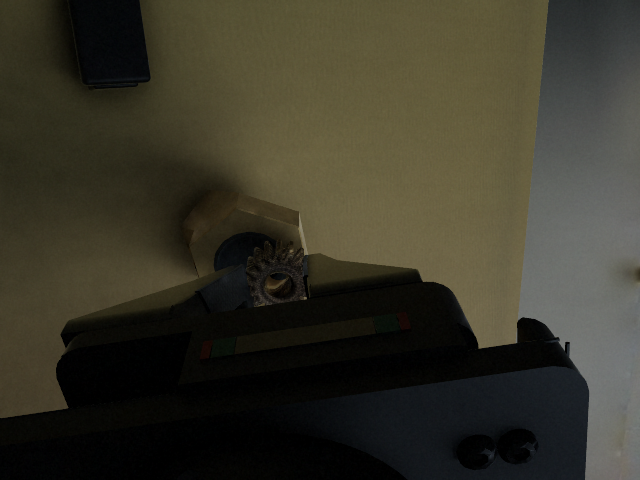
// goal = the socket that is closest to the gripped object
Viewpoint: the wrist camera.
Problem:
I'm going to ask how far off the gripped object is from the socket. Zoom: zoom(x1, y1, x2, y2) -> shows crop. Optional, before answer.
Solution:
zoom(190, 160, 370, 340)
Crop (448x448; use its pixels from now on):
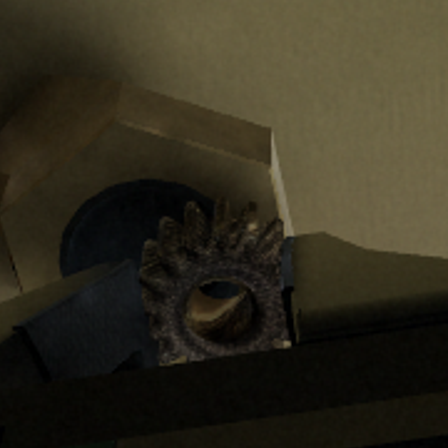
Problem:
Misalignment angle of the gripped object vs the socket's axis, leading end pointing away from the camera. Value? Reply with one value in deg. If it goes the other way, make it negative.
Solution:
+4
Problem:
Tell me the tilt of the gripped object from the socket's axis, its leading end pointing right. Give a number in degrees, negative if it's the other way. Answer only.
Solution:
+1
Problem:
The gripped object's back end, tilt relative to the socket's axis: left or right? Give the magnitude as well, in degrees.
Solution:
1 deg left
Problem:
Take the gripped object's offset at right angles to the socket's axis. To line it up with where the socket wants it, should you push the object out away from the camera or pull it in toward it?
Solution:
Push out
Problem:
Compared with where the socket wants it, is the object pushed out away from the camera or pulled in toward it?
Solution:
Pulled in
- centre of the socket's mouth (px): [152, 262]
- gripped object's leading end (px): [222, 271]
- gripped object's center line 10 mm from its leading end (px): [220, 307]
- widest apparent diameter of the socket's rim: 168 px
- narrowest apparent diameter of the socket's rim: 145 px
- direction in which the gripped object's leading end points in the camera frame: [-0.04, -0.38, 0.92]
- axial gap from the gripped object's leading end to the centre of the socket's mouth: 0.34 cm
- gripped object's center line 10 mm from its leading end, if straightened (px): [220, 312]
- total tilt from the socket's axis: 4 deg
